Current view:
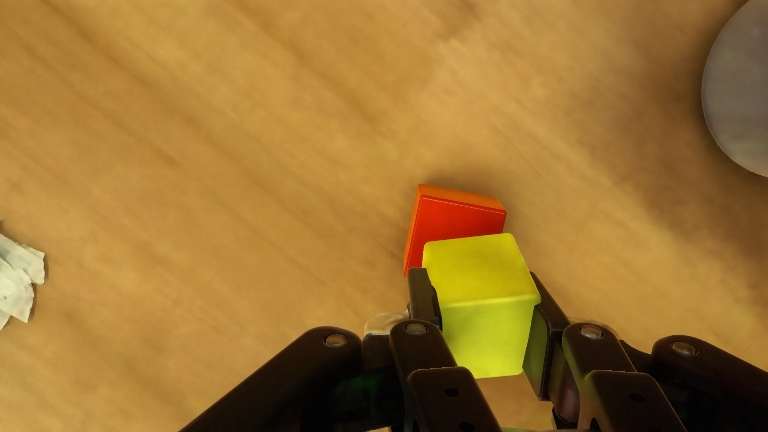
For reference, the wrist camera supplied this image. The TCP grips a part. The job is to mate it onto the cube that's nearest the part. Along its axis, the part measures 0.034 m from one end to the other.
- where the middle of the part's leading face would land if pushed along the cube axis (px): (457, 254)
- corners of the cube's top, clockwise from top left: (419, 195), (508, 211), (489, 293), (403, 278)
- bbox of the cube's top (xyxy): [403, 195, 508, 293]
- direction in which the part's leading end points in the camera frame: [-0.01, -0.47, 0.88]
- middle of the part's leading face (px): (463, 272)
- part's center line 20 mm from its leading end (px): (473, 310)
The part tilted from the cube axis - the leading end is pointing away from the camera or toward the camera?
toward
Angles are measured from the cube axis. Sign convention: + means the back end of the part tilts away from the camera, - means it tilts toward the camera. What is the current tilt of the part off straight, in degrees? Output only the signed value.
+16
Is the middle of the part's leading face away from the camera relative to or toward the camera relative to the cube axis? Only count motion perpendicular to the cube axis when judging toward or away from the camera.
away
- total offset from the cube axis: 3.5 mm
